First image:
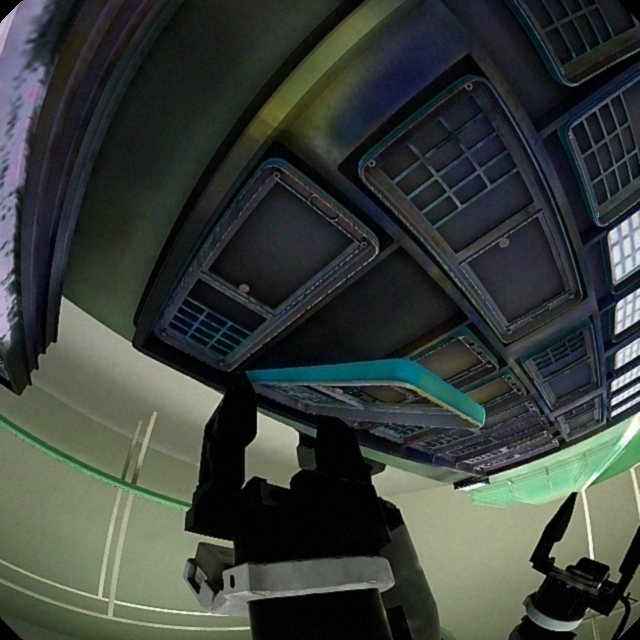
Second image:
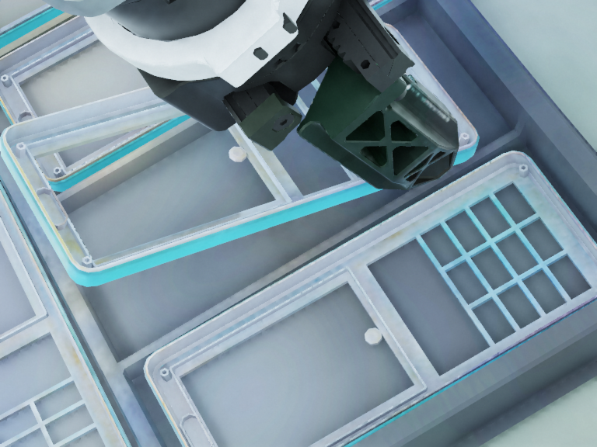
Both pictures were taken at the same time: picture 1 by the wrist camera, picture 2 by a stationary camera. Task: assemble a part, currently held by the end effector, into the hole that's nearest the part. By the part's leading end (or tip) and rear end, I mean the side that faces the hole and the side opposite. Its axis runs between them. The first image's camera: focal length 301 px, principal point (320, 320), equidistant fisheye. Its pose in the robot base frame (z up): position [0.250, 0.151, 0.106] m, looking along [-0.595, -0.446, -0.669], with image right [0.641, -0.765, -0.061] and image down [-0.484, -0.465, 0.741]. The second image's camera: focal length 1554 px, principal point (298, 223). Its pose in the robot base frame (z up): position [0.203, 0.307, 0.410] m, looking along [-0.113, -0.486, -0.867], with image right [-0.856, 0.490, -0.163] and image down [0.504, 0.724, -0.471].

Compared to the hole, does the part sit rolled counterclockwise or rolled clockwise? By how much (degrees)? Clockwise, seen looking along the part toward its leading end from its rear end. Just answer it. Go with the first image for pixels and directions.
0°

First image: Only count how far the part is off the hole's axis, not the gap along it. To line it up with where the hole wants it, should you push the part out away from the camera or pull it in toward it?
Push out

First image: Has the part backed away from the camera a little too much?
No

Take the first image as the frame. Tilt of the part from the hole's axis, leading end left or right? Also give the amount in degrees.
Right, 14°

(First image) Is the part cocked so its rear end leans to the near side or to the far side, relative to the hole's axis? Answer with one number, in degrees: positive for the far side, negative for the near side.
17

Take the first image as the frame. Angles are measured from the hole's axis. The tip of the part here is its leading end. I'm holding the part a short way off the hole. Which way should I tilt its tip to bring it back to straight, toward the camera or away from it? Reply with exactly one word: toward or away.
away

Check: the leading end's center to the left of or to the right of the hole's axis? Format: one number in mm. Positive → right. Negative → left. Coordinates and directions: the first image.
0
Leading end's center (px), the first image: (334, 389)
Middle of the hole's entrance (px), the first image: (336, 354)
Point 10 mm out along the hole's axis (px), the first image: (336, 370)
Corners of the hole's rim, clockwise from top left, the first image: (232, 378), (400, 245), (474, 319), (303, 408)
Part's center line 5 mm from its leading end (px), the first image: (331, 399)
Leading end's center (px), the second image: (244, 153)
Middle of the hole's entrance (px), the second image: (273, 169)
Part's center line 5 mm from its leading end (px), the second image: (247, 141)
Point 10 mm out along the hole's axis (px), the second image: (267, 153)
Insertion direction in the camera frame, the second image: [0.16, 0.47, 0.87]
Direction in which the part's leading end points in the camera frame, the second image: [-0.17, 0.63, 0.76]
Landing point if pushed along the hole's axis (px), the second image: (262, 200)
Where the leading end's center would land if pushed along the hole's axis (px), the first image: (336, 342)

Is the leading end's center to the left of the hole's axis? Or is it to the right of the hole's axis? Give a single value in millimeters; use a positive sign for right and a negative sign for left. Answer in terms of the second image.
-6

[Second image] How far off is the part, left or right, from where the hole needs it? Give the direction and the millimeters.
6 mm left
